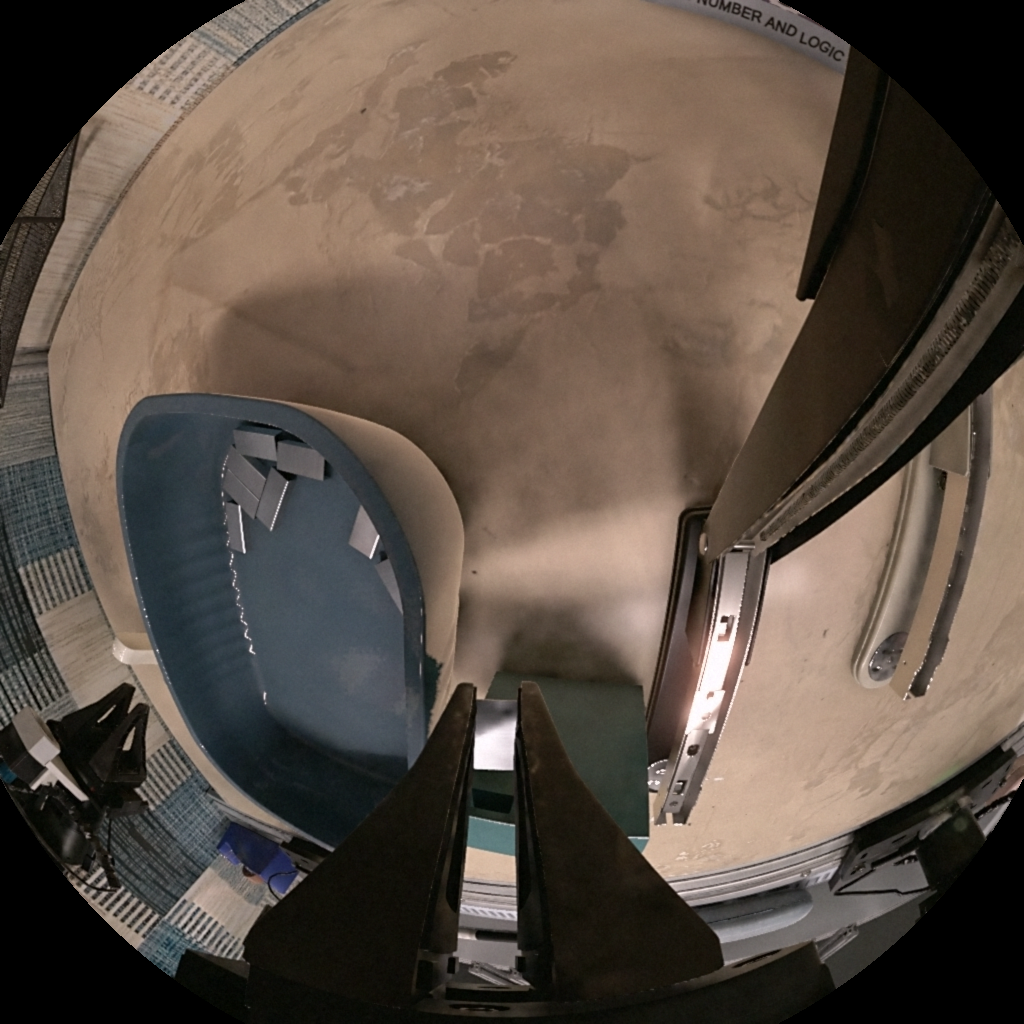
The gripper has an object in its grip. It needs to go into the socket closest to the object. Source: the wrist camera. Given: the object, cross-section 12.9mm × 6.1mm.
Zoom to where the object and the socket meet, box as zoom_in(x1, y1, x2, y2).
zoom_in(390, 670, 590, 870)
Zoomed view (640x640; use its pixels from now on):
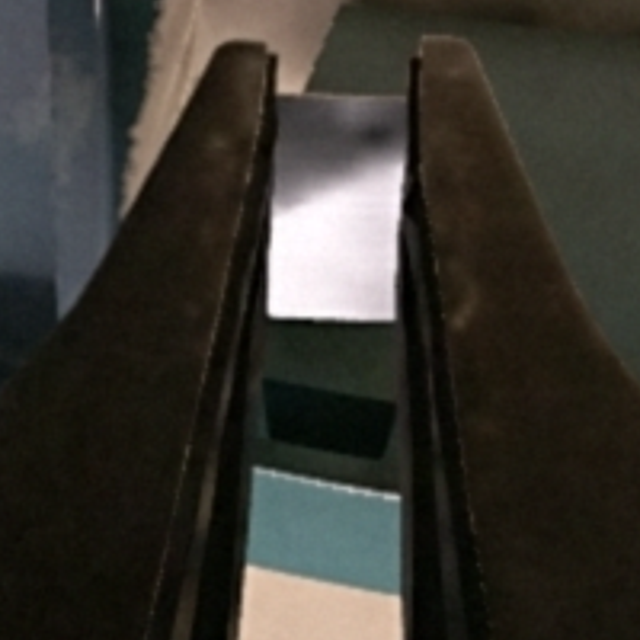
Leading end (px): (336, 294)
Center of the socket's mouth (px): (319, 418)
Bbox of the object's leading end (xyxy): [264, 269, 408, 319]
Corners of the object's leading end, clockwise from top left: (267, 269), (406, 274), (408, 319), (264, 314)
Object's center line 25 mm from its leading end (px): (346, 90)
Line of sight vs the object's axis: 43°
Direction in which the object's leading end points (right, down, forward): [-0.05, 0.98, 0.18]
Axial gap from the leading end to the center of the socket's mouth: 16.9 mm
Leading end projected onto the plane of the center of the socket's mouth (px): (341, 392)
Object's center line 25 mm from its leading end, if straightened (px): (328, 106)
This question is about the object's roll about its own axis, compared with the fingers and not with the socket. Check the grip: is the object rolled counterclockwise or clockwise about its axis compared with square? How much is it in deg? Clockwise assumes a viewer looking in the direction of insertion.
Counterclockwise, 1°
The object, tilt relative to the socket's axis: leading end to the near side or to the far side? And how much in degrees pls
Near side, 5°
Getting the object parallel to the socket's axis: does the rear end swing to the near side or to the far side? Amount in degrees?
Near side, 5°
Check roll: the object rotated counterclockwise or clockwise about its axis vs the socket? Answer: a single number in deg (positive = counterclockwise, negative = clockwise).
14
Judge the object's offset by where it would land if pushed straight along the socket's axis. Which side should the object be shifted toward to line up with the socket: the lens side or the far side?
the lens side
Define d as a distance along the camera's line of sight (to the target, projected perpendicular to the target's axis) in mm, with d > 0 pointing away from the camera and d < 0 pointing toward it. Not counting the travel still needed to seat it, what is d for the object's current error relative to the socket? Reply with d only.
3.3
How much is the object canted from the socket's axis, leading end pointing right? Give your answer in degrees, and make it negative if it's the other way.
-4
